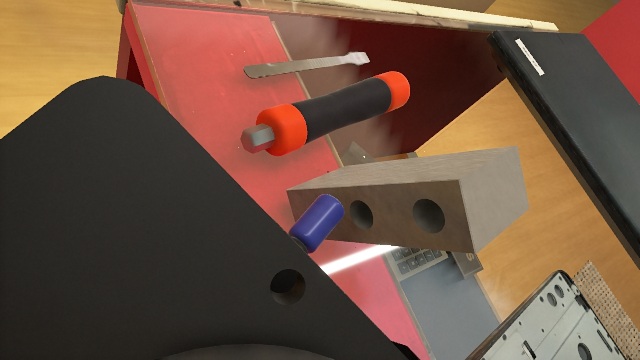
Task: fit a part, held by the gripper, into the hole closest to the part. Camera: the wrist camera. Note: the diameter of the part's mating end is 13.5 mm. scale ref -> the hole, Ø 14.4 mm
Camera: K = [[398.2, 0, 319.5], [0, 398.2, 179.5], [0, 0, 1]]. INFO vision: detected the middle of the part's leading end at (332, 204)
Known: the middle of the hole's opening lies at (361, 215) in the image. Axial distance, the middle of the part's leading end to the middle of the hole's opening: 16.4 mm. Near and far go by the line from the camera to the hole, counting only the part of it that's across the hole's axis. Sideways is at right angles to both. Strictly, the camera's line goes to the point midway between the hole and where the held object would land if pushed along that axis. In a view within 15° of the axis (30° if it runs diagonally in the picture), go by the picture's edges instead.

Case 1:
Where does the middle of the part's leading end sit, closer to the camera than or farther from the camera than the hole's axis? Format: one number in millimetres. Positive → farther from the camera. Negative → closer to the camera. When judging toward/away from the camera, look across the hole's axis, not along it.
-5.6
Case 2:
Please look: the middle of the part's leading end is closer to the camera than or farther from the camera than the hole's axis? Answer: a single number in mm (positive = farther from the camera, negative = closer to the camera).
-5.6
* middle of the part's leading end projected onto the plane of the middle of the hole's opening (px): (358, 191)
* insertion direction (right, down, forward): [0.73, -0.30, 0.62]
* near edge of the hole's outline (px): (370, 210)
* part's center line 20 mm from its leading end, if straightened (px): (297, 221)
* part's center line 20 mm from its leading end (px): (305, 237)
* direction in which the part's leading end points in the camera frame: [0.57, -0.63, 0.52]
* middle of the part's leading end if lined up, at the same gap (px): (336, 228)
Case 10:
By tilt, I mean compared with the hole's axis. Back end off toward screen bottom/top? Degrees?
Toward screen bottom, 21°
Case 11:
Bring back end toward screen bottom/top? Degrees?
Toward screen top, 21°
